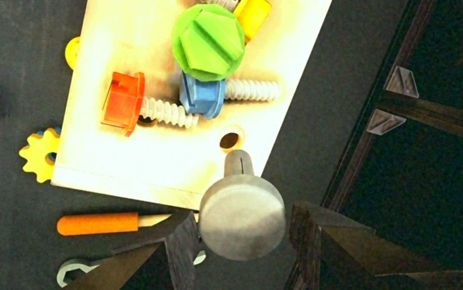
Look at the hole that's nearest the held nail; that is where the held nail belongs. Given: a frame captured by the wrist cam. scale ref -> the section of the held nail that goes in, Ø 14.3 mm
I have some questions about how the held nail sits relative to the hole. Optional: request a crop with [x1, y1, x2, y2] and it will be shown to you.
[170, 110, 300, 240]
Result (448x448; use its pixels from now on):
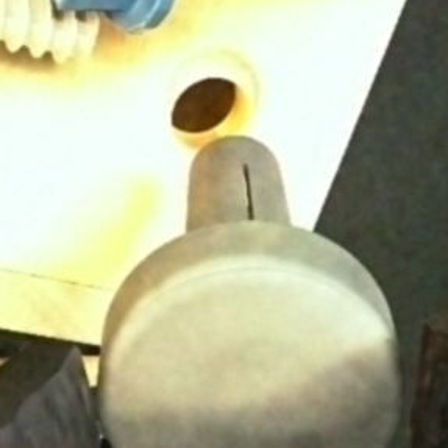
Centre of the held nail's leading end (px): (234, 176)
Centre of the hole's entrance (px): (211, 117)
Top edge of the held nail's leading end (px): (235, 133)
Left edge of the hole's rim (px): (171, 120)
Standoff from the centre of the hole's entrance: 37 mm
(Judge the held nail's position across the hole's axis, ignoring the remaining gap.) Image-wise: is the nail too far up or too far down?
Too far up
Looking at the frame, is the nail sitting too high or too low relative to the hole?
Too high
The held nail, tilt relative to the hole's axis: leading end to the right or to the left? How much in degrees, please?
Right, 13°
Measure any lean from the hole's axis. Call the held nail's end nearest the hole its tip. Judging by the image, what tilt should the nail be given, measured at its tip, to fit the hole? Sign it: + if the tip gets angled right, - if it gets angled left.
-13°
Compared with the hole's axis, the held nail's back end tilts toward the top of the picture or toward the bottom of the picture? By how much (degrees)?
Down, 1°
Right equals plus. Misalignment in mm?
-6 mm
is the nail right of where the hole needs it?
no
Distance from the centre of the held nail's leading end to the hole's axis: 7 mm
